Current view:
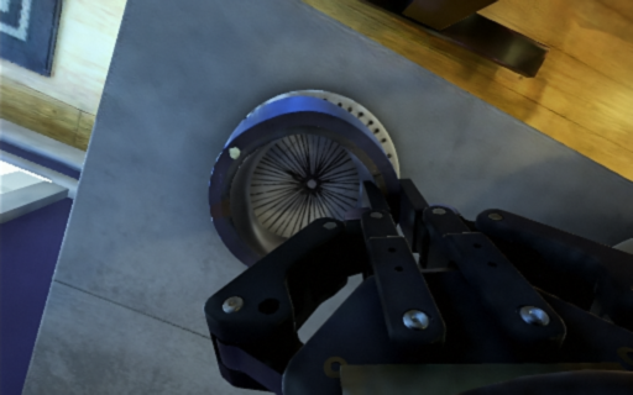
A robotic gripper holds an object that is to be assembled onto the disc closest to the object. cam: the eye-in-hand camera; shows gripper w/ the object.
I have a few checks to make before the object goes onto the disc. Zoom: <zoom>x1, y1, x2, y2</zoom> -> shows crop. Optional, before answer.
<zoom>170, 20, 480, 330</zoom>
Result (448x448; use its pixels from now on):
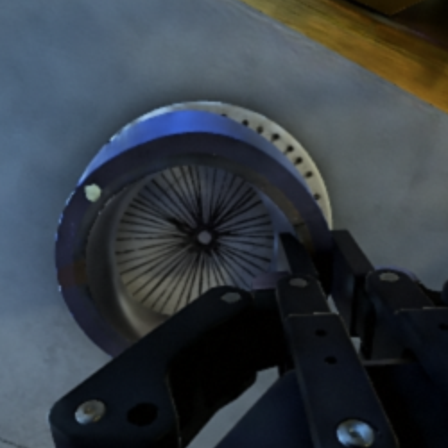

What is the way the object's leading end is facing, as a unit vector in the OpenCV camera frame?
[0.01, -0.45, 0.89]

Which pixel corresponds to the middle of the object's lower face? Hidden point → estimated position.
x=195, y=241

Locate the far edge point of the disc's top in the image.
x=191, y=351

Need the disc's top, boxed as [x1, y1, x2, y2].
[74, 101, 332, 351]

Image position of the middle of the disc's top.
x=203, y=236

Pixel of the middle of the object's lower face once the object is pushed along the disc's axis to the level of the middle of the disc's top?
x=196, y=235

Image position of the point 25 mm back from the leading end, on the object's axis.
x=192, y=272

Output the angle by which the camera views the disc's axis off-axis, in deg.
15°

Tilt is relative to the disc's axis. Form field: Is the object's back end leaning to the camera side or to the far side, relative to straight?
The back end leans 9° to the far side.

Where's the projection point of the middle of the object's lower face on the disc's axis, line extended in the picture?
x=202, y=242
